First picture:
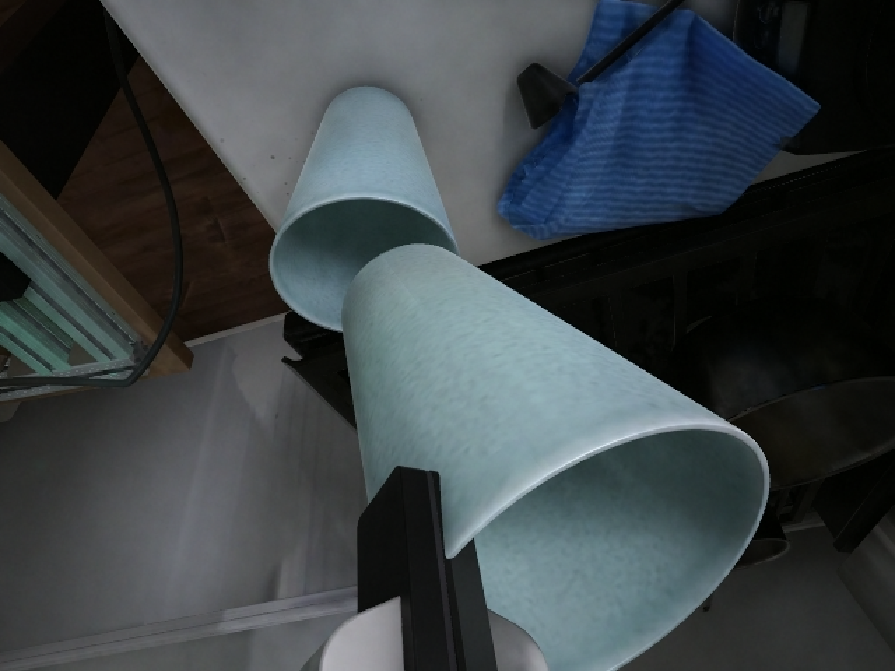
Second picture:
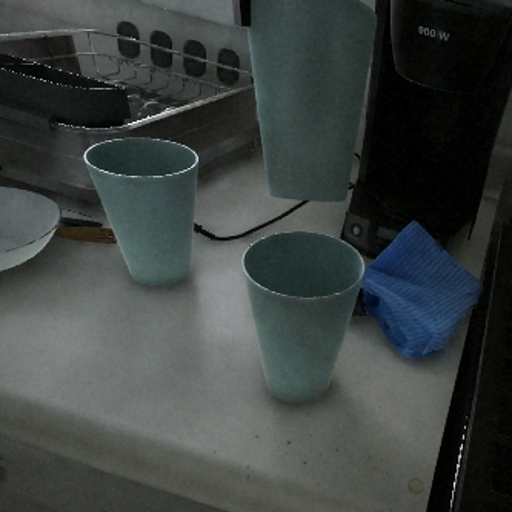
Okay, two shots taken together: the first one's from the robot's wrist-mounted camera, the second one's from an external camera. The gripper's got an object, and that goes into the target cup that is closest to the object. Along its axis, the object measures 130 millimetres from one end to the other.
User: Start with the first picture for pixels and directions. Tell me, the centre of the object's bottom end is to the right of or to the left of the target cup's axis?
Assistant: Right
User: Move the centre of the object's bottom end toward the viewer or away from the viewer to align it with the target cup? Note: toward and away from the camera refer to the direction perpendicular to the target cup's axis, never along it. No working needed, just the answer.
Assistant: Away
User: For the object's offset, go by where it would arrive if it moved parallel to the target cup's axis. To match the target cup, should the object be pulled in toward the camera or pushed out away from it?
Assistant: Pushed out
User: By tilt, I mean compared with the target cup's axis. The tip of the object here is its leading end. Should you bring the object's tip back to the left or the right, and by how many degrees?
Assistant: The right, 15°
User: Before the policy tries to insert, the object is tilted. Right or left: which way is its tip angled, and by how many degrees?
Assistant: Left, 15 degrees
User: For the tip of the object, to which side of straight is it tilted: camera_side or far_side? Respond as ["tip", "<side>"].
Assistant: ["tip", "far_side"]
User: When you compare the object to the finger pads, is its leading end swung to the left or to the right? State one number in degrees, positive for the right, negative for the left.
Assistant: -8
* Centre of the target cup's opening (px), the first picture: [367, 275]
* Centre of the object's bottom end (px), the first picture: [409, 308]
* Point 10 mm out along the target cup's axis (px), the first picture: [367, 290]
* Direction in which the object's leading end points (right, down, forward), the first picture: [-0.36, -0.50, 0.79]
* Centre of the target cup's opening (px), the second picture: [306, 261]
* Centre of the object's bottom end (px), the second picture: [308, 198]
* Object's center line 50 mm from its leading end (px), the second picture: [309, 129]
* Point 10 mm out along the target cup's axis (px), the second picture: [306, 250]
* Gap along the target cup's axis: 39.1 mm
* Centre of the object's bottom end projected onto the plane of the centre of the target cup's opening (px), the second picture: [305, 242]
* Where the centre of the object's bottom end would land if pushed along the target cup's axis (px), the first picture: [406, 243]
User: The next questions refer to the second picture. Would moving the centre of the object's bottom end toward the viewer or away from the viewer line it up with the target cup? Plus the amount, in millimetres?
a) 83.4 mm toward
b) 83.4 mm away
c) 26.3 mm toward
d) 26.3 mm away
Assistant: c
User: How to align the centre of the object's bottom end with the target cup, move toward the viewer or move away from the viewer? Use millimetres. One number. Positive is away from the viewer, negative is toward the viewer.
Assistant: -26.3
